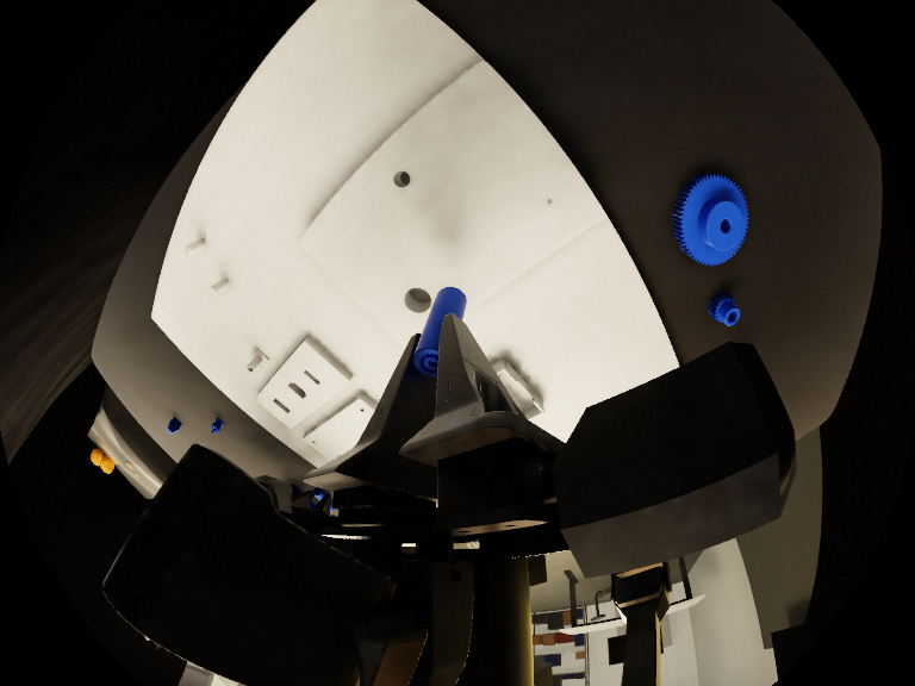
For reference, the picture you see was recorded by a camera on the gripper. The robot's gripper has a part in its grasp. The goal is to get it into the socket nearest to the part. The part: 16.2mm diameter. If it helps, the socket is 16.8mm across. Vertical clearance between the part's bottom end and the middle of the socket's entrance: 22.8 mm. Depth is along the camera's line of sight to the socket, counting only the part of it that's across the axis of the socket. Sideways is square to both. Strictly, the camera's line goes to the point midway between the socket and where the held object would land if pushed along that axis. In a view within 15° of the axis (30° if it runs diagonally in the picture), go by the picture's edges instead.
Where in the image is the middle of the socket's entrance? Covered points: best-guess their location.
(417, 300)
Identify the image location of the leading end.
(451, 299)
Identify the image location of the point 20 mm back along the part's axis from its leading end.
(444, 322)
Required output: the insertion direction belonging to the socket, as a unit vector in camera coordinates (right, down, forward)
[0.10, -0.55, 0.83]
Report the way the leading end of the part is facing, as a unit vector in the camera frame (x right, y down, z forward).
[0.14, -0.63, 0.76]
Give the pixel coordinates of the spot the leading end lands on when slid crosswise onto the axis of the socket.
(409, 318)
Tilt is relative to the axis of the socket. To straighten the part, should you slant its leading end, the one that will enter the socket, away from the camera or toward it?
away
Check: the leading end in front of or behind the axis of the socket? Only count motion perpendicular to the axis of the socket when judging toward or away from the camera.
in front
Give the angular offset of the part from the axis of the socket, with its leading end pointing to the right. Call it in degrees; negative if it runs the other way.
+1
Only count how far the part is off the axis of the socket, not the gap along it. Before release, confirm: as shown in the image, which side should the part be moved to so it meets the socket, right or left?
Left
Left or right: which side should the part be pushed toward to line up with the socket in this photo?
left
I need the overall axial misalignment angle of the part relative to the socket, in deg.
6
